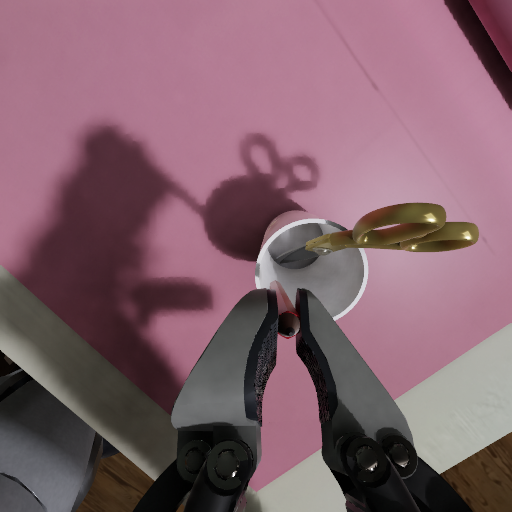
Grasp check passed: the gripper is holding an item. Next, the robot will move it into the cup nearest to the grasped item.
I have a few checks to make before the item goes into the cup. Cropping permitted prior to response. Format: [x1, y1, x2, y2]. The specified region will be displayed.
[50, 100, 360, 410]
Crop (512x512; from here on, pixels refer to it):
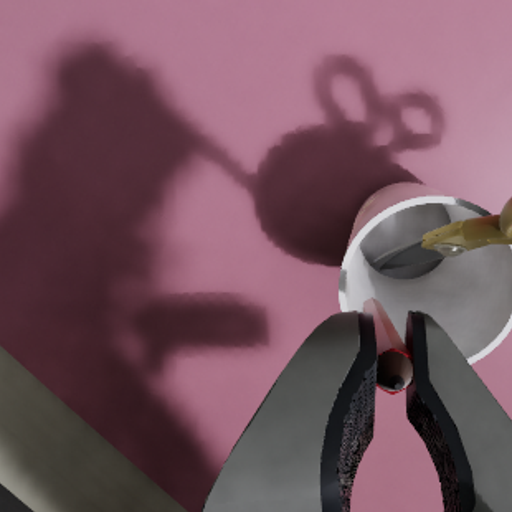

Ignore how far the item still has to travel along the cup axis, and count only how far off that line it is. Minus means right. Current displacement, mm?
27.5 mm

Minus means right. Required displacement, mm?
-27.5 mm

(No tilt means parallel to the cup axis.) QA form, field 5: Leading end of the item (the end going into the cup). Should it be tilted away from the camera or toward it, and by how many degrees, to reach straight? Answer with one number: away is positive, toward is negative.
-16°

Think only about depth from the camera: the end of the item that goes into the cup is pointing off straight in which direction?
Away from the camera
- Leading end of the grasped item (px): (371, 307)
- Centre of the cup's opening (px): (431, 288)
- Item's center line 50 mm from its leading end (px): (375, 319)
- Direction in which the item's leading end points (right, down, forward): [0.03, 0.01, 1.00]
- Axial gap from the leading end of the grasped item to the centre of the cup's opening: 0.88 cm
